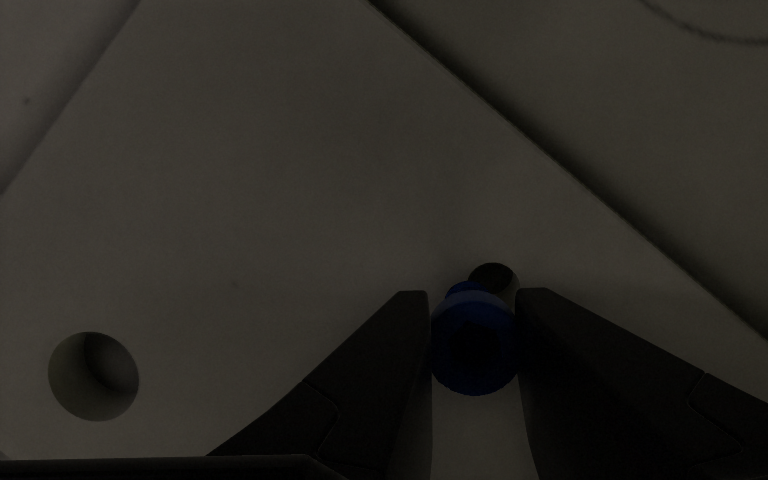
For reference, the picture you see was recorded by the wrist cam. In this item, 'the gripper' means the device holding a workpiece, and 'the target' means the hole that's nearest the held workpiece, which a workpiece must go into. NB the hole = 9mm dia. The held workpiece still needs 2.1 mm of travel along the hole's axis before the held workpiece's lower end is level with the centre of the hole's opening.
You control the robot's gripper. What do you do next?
Tilt the workpiece's tail end 2.6° down in the image, pivoting on its leading end. Move the workpiece 4.1 mm right and 2.2 mm up in the image. Then guide it straight in.

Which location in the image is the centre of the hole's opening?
(492, 289)

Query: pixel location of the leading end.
(468, 304)

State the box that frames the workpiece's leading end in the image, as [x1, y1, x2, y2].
[443, 279, 493, 328]

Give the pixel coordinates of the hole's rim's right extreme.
(519, 289)

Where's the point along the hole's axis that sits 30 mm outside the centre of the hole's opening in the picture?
(504, 343)

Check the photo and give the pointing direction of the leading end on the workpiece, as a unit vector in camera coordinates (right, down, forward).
[0.08, -0.13, 0.99]

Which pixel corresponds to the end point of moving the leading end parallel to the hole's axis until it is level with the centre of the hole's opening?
(468, 301)
